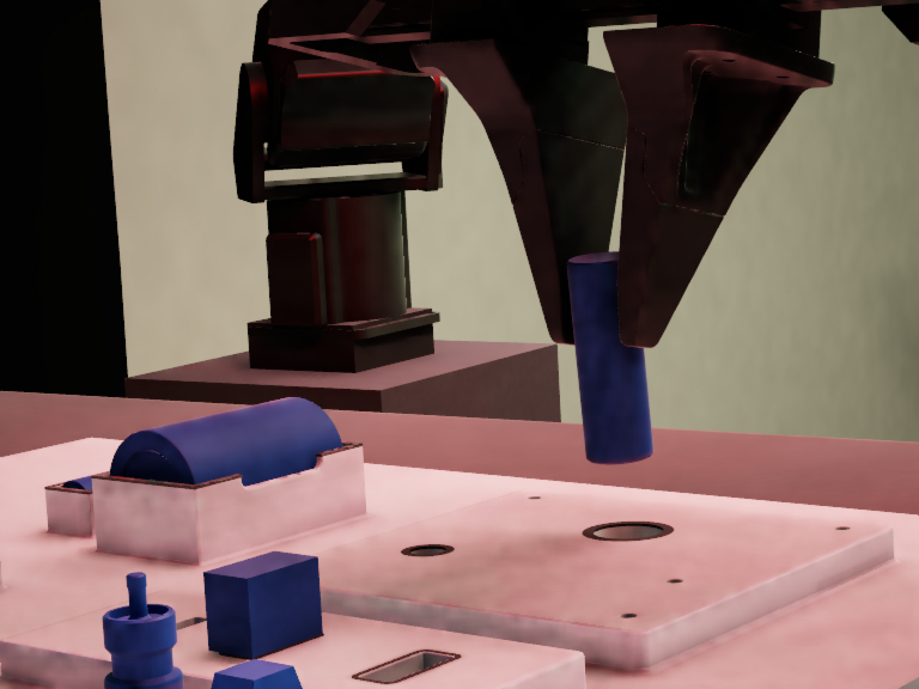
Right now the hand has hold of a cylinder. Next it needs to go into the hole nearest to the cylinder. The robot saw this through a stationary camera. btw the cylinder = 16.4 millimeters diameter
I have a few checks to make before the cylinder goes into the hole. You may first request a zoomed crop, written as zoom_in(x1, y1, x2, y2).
zoom_in(420, 230, 830, 640)
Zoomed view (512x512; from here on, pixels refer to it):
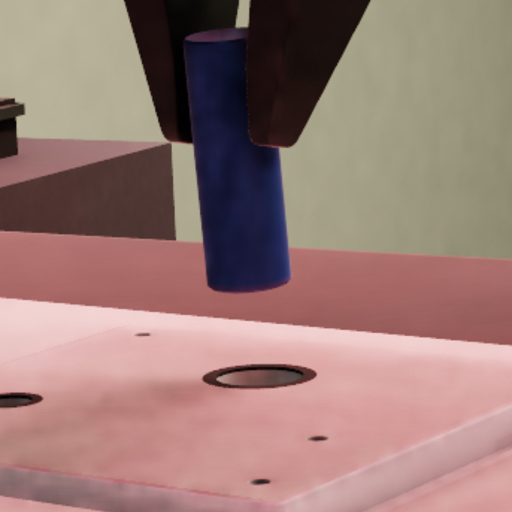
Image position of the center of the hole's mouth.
[259, 376]
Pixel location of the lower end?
[249, 283]
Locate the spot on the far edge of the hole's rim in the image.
[258, 366]
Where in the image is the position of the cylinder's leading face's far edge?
[249, 273]
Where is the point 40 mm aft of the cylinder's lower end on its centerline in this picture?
[229, 80]
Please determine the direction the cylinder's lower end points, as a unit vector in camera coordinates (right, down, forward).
[0.11, 0.98, 0.18]
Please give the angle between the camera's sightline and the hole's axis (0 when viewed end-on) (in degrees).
77.6 degrees
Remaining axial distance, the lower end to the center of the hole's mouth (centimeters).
1.78 cm
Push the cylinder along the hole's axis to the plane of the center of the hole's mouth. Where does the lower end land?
[253, 373]
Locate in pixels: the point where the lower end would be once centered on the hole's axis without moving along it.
[255, 285]
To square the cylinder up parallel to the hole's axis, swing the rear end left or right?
Right
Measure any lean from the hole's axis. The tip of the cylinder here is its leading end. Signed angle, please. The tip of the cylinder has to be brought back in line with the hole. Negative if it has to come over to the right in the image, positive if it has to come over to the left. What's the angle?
2.9°
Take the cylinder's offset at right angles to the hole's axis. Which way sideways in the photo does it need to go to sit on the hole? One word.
right
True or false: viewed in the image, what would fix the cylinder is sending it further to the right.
True
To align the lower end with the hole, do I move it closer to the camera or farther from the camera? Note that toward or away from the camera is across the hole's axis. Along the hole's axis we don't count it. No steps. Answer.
Closer
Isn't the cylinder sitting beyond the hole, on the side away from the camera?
Yes
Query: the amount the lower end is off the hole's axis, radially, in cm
0.28 cm
